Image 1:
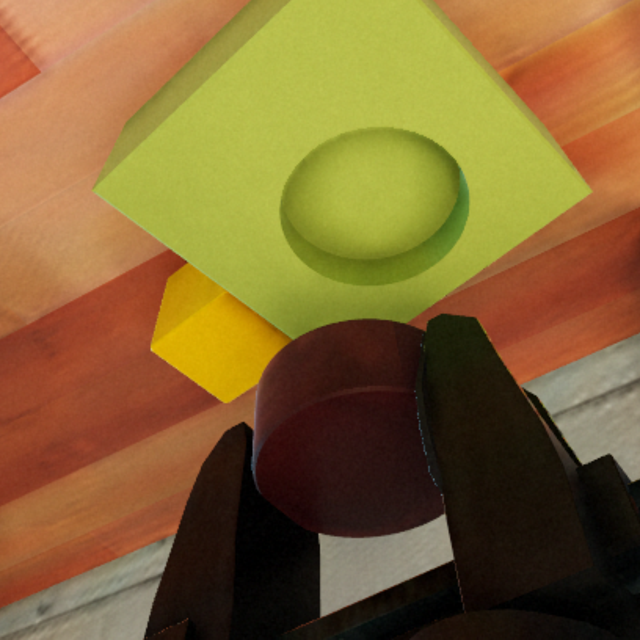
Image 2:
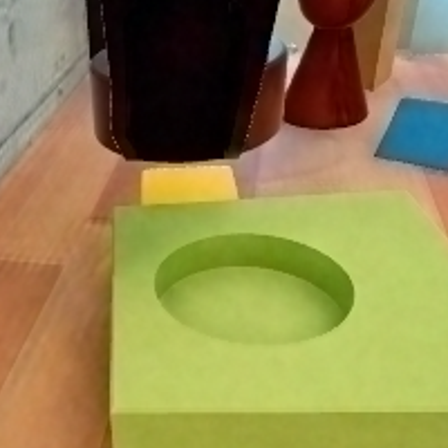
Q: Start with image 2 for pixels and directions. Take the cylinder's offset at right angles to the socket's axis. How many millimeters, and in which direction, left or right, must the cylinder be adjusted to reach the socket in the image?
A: 15.2 mm, right

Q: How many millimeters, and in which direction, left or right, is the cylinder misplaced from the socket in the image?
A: 15.2 mm, left

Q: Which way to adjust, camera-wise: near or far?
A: Near.

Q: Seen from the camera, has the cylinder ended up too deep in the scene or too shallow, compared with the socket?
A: Too deep

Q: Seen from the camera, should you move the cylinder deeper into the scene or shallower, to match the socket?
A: Shallower
